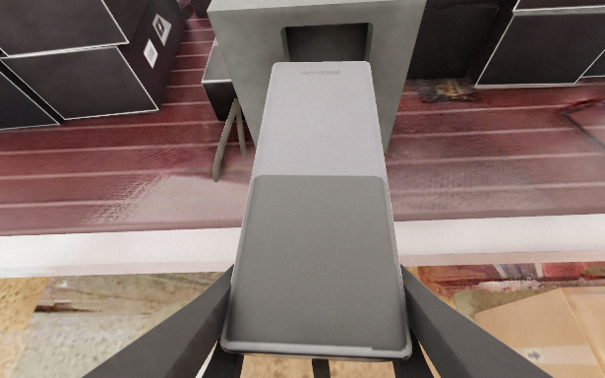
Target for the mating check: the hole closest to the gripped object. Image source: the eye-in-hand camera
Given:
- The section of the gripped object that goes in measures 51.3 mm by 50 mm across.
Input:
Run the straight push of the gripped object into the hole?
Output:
No. Shift the gripped object 3.7 mm right and 4.2 mm towards the camera. Then slide it straight in.
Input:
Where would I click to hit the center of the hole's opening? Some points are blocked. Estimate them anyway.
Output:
[326, 65]
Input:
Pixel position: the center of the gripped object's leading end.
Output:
[321, 97]
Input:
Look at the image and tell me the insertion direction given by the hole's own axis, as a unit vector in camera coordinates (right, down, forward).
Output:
[0.03, -0.83, 0.56]
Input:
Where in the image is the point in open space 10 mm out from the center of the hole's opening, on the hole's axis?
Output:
[327, 75]
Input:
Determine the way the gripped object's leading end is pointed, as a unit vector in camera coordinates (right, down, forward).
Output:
[0.04, -0.82, 0.58]
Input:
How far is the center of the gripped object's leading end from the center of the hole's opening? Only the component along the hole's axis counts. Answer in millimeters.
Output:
25.2 mm
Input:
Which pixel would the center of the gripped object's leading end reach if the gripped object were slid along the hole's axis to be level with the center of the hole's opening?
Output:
[321, 71]
